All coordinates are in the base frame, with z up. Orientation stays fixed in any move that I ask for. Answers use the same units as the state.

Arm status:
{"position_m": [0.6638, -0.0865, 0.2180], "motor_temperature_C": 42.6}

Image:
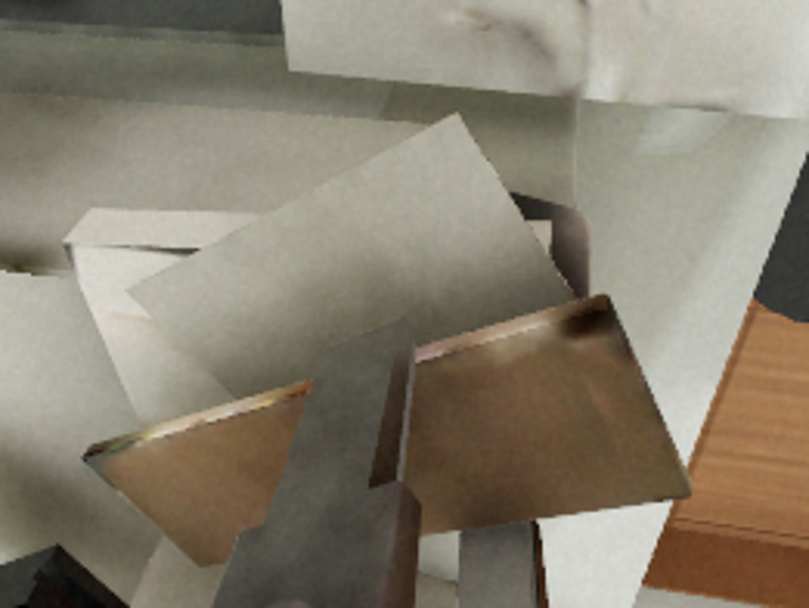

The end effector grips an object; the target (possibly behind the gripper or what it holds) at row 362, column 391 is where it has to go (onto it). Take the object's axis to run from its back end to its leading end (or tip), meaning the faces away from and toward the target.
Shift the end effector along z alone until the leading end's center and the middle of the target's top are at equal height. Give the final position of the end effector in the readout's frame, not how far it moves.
[0.6638, -0.0865, 0.1940]
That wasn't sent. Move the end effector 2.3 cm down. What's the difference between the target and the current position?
[0.0000, 0.0000, -0.0230]
